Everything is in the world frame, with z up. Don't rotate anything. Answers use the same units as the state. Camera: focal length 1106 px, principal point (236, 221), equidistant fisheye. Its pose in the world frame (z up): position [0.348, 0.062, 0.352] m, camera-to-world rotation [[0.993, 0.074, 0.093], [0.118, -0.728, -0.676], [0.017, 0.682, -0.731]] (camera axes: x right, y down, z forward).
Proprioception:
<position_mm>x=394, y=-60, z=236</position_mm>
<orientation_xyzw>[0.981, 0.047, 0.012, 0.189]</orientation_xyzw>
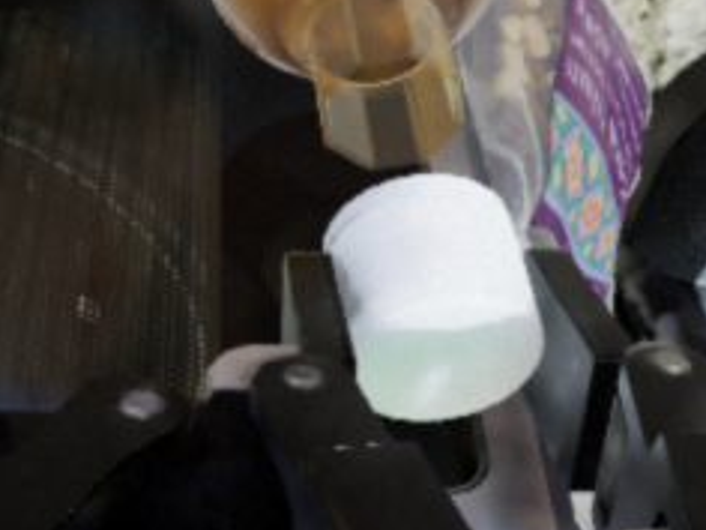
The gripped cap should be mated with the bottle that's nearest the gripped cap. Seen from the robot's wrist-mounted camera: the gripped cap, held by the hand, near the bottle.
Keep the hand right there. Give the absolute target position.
x=394, y=-60, z=236
